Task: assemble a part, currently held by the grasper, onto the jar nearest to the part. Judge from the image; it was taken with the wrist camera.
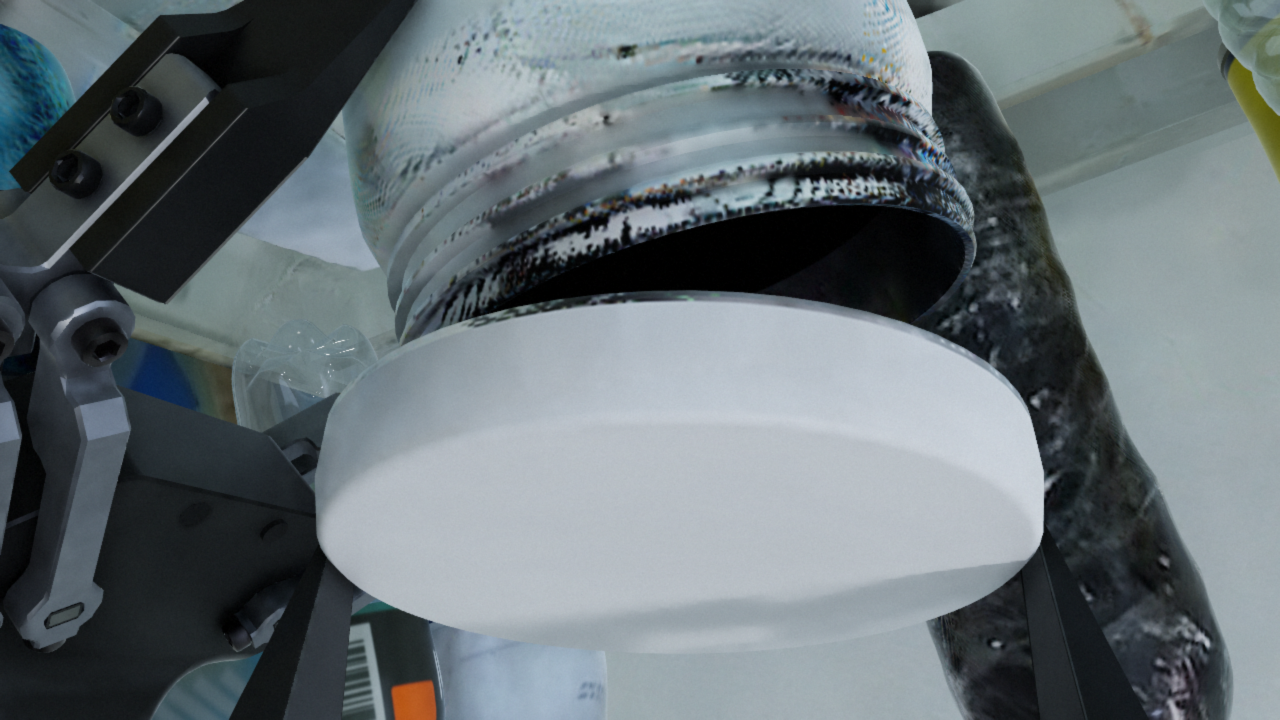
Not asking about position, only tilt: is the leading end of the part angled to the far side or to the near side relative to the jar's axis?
far side
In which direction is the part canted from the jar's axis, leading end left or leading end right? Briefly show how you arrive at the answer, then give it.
Leading end at (675, 475)
10 mm back along its center line: (675, 550)
If it were straight, that would be at (695, 551)
The difference has a component of 18.1 px left
At about 8.02 px/mm, that's 18.1 / 8.02 = 2.3 mm
Its rear end leans asin(2.3 / 10) = 13° that way, so its leading end points right
=> right
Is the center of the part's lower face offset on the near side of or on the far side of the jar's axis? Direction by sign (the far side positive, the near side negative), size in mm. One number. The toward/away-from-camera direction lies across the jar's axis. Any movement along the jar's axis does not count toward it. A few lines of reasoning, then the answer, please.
Leading end at (675, 475), jar at (697, 346)
Gap along the axis ≈ 21.5 mm
Pushed straight on, it lands at (634, 324)
Its miss has a component of 38.4 px to the near side
Scale that way ≈ 2.31 px/mm
Offset = 38.4 / 2.31 = 16.6 mm
=> -16.6
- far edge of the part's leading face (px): (697, 578)
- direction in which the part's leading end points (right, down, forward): [0.01, -0.87, 0.49]
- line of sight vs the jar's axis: 72°
